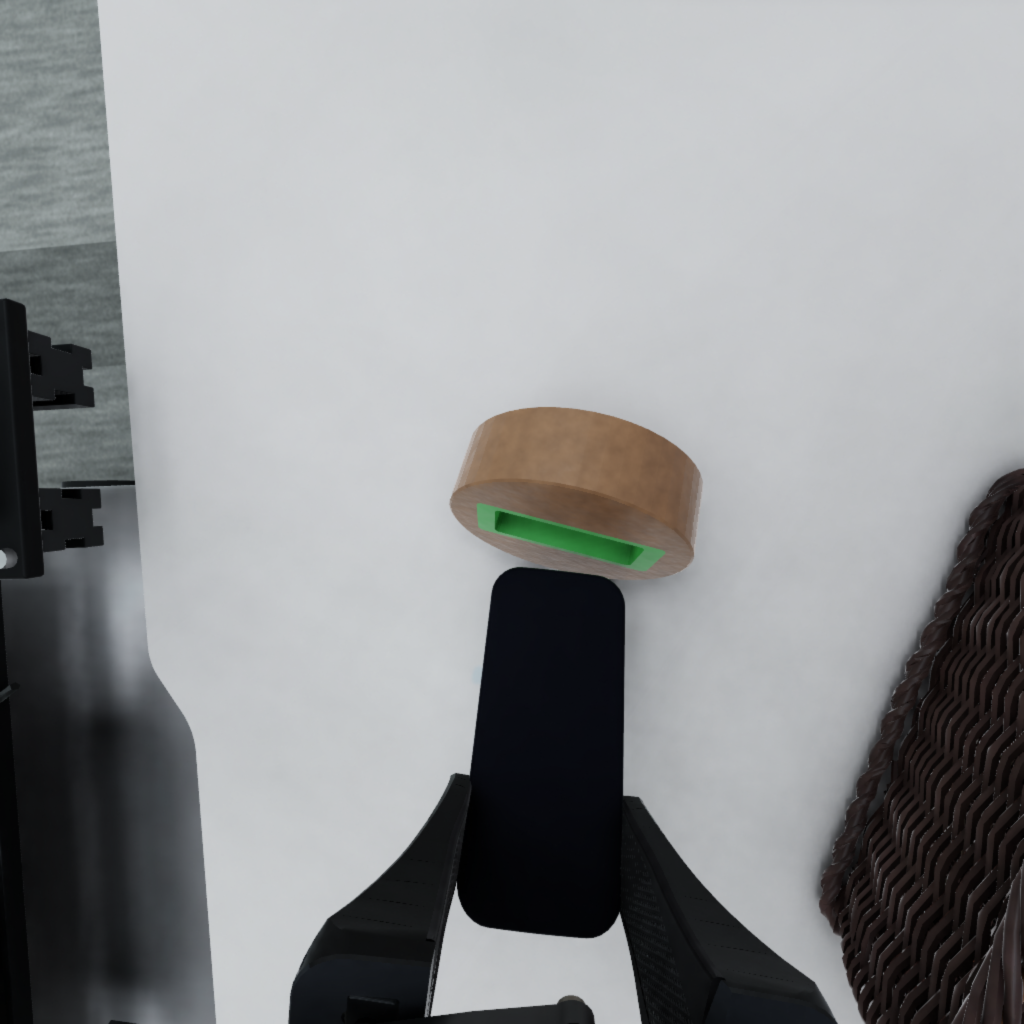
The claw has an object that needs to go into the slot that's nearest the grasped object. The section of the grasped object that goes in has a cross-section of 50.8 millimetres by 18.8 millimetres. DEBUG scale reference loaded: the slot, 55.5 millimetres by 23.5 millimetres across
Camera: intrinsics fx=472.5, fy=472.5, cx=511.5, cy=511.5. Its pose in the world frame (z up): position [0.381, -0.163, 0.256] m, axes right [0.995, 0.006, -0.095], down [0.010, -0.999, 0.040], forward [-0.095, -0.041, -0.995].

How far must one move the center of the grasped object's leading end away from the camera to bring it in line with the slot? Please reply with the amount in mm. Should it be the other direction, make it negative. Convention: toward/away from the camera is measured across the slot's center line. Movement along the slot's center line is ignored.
-13.5
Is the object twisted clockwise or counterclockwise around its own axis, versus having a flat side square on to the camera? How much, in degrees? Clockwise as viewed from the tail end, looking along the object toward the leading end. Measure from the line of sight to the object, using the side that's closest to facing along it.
7 degrees clockwise
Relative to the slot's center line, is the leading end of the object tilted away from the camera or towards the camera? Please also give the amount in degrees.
1 degree away
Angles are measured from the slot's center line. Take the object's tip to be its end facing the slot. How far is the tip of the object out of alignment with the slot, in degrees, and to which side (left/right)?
9 degrees, left
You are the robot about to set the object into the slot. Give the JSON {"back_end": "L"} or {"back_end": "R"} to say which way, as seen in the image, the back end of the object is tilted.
{"back_end": "R"}
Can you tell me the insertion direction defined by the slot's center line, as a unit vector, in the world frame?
[0.21, 0.89, -0.41]
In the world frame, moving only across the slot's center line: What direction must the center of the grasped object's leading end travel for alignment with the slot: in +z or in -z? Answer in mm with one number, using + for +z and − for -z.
+12.3
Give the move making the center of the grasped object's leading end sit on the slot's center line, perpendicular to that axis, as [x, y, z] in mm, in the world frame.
[0.3, 5.6, 12.3]
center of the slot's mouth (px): (565, 539)
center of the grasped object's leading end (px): (557, 575)
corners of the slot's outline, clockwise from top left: (494, 509), (646, 549), (629, 566), (494, 530)
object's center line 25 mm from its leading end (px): (553, 639)
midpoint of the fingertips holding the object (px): (541, 813)
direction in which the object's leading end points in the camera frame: [0.10, -0.92, 0.38]
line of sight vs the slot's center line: 71 degrees
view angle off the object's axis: 75 degrees
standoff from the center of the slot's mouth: 10.7 mm
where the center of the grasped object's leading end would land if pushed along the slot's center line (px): (563, 550)
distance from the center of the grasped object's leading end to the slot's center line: 13.5 mm
